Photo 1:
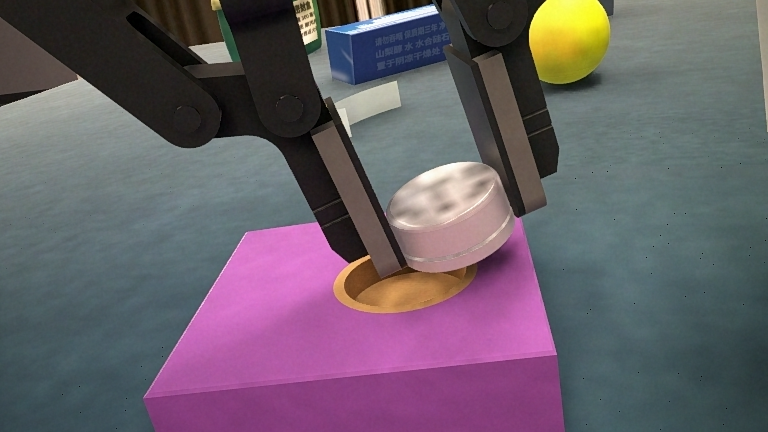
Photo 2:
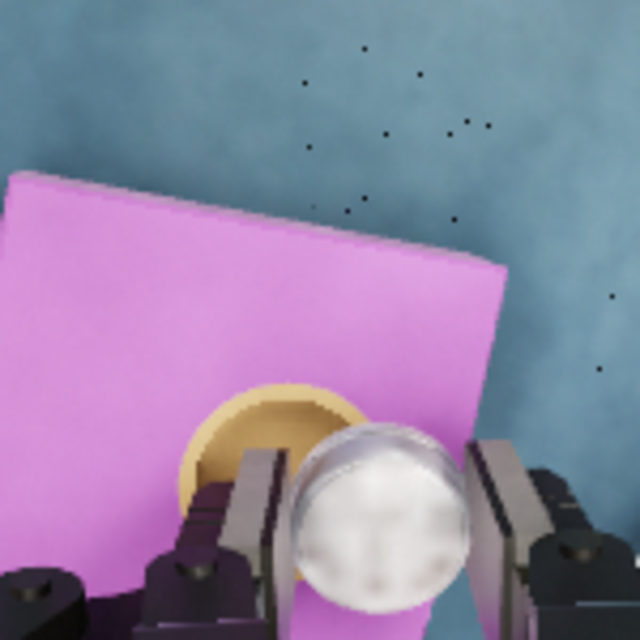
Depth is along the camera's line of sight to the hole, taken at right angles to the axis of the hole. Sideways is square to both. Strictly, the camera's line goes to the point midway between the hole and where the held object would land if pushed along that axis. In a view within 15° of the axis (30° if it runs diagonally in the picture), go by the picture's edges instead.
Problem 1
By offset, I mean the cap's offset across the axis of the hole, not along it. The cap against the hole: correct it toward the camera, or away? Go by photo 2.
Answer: toward the camera
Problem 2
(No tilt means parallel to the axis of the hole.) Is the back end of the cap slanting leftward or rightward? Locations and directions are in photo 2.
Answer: It slants leftward.
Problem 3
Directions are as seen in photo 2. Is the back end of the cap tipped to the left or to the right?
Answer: left
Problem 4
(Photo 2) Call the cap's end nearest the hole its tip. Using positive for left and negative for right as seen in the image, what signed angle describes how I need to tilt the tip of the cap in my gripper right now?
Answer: 12.9°
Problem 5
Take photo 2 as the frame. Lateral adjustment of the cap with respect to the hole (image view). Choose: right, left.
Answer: Left
